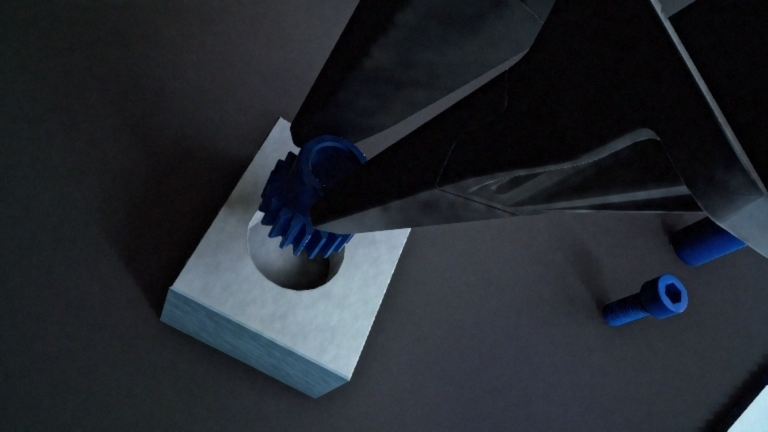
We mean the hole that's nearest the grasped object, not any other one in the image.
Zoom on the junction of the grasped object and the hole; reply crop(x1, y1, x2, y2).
crop(180, 120, 420, 360)
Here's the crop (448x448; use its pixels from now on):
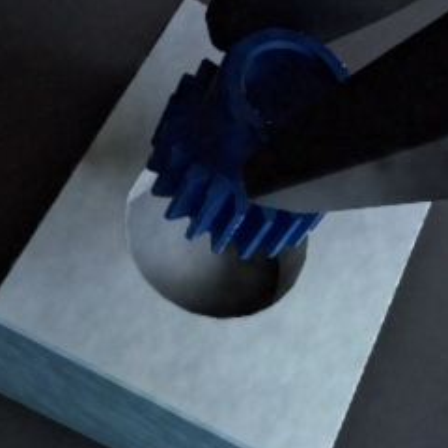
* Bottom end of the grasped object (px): [238, 175]
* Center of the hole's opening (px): [218, 228]
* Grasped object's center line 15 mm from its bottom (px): [277, 113]
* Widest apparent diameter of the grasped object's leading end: 185 px
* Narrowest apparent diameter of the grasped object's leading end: 154 px
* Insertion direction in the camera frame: [-0.39, 0.41, 0.83]
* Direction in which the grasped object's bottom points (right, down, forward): [-0.39, 0.46, 0.80]
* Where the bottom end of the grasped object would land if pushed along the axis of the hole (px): [207, 221]
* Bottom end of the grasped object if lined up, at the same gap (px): [251, 183]
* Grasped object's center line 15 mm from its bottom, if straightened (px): [277, 119]
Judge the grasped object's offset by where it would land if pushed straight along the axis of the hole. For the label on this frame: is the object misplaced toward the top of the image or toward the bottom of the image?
Top
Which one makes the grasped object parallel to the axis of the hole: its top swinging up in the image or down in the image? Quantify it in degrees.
3° down
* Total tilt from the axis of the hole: 3°
